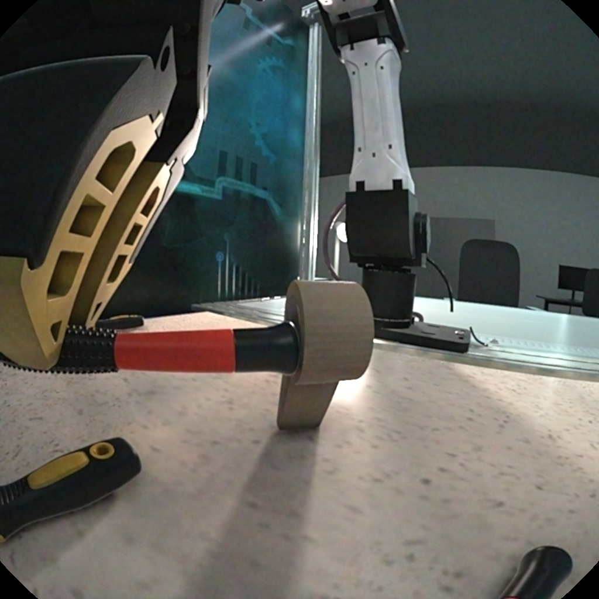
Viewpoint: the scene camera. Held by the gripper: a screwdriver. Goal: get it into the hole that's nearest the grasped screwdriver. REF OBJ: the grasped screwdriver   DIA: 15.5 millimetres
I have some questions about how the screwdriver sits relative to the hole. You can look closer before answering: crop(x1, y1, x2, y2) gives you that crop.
crop(80, 250, 340, 510)
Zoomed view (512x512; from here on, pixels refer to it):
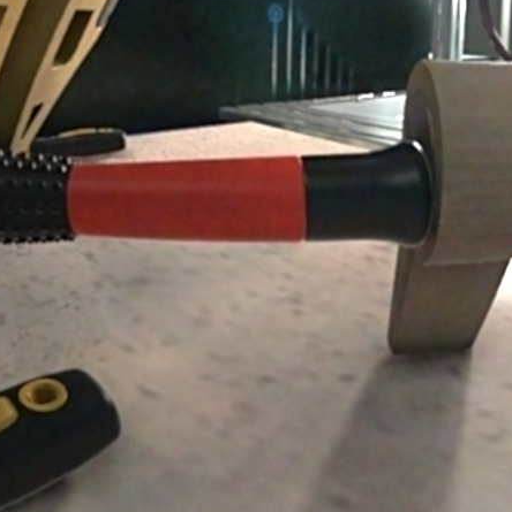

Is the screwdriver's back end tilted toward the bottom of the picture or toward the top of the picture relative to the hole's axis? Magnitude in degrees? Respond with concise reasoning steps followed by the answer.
Leading end at (419, 193)
50 mm back along its center line: (68, 199)
If it were straight, that would be at (82, 188)
The difference has a component of 10.6 px toward the bottom of the picture
At about 7.11 px/mm, that's 10.6 / 7.11 = 1.5 mm
Its back end leans asin(1.5 / 50) = 2° that way, so its leading end points toward the top of the picture
So: 2° down

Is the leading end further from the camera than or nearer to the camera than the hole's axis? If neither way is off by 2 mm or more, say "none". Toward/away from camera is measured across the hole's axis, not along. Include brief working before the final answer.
Leading end at (419, 193), hole at (418, 162)
Gap along the axis ≈ 0.8 mm
Pushed straight in, it lands at (424, 193)
Its miss has a component of 6.1 px nearer to the camera
Scale that way ≈ 1.38 px/mm
Offset = 6.1 / 1.38 = 4.4 mm
So: Nearer
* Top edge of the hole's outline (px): (417, 100)
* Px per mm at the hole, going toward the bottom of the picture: 6.5
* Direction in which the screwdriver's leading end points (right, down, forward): [0.94, 0.00, 0.34]
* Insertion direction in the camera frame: [0.97, 0.02, 0.23]
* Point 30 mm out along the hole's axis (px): (221, 161)
